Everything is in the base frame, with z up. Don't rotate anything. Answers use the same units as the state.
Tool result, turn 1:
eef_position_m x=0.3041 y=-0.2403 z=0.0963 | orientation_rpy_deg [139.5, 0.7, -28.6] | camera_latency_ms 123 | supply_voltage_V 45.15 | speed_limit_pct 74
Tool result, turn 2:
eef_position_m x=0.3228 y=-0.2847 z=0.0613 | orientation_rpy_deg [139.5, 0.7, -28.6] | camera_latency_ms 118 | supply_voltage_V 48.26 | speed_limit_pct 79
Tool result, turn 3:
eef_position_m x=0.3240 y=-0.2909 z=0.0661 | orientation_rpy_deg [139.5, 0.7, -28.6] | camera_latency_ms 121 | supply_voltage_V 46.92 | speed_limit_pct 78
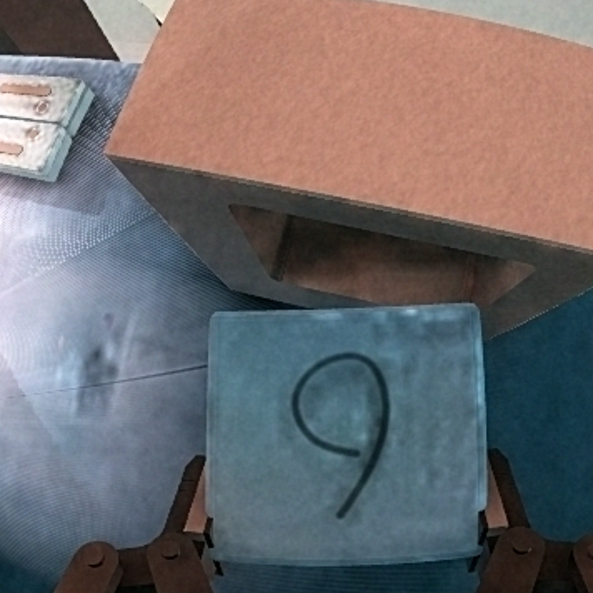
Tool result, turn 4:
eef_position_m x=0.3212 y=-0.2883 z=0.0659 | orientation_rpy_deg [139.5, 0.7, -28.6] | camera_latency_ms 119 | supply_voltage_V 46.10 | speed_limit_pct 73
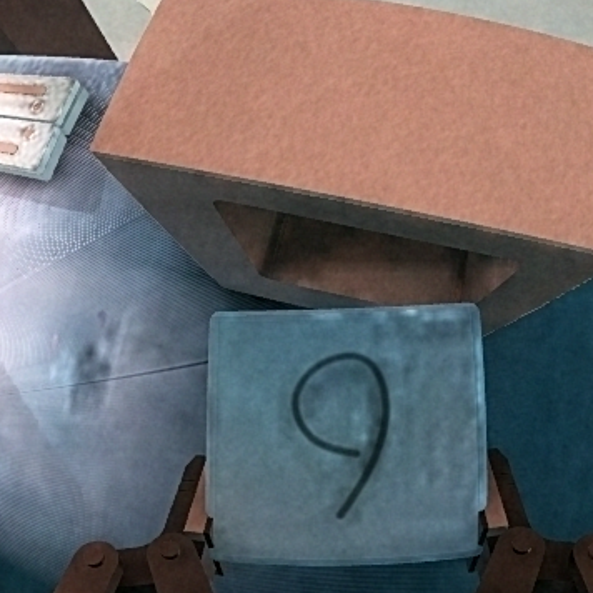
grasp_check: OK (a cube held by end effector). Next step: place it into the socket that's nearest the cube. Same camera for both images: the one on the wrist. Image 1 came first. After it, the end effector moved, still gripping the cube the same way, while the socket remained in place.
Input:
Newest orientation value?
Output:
[139.5, 0.7, -28.6]
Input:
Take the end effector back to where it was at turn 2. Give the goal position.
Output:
x=0.3228 y=-0.2847 z=0.0613
